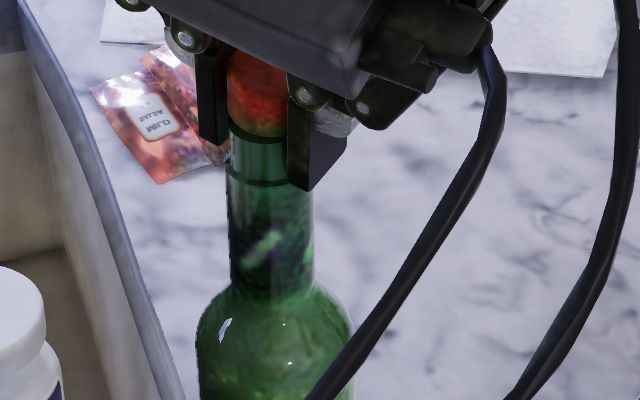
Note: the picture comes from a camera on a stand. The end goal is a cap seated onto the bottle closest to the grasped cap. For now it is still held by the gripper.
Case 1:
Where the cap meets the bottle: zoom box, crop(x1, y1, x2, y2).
crop(150, 0, 330, 180)
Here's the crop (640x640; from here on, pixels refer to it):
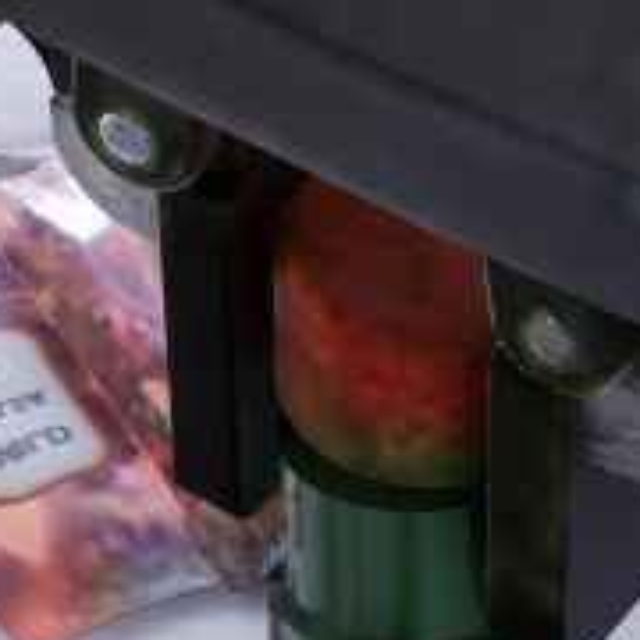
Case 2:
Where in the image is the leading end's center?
(437, 371)
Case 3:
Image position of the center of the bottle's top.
(417, 428)
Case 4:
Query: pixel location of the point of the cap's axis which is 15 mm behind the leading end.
(437, 238)
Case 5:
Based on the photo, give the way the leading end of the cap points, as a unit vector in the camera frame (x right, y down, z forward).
[-0.01, 0.66, 0.75]
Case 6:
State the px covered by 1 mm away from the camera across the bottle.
7.3
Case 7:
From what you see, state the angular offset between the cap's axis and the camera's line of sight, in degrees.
43°
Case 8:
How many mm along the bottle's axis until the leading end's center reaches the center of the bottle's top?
4.0 mm
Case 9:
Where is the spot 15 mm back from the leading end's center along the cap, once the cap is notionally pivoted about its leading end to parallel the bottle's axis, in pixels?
(432, 213)
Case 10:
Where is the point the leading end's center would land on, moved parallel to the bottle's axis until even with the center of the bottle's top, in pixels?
(438, 413)
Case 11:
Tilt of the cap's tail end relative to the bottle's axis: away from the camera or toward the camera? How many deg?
Toward, 12°
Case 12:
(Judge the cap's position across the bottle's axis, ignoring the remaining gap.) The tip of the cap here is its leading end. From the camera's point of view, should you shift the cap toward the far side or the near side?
The near side
